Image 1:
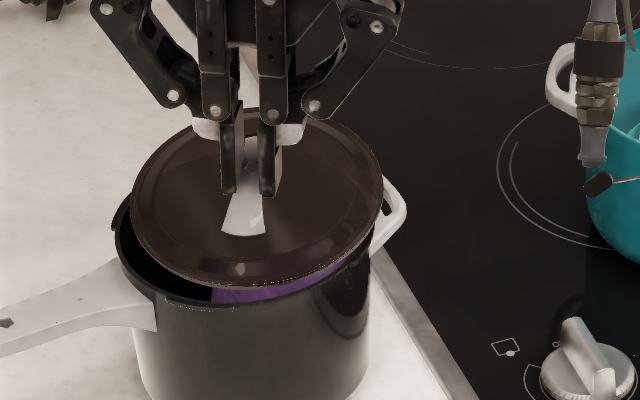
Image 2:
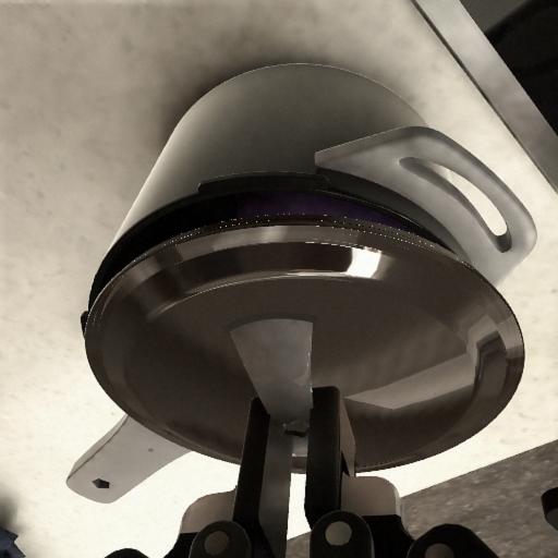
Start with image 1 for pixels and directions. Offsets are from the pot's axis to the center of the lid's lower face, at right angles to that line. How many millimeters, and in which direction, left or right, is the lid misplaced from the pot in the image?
7.6 mm, right
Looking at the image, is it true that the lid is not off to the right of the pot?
No
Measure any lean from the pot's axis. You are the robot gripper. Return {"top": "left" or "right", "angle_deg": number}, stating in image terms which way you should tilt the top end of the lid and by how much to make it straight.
{"top": "right", "angle_deg": 2}
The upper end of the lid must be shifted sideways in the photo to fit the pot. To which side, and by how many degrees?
Right, 2°
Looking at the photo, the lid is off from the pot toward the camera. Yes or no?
No
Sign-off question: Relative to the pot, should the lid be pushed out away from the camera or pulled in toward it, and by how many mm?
In toward the camera, 3.6 mm
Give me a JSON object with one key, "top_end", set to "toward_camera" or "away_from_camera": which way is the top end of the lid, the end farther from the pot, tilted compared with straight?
{"top_end": "toward_camera"}
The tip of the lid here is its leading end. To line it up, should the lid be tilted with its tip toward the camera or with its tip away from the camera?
Tilt it 7° with its tip toward the camera.
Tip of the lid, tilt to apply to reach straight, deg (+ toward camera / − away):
7°
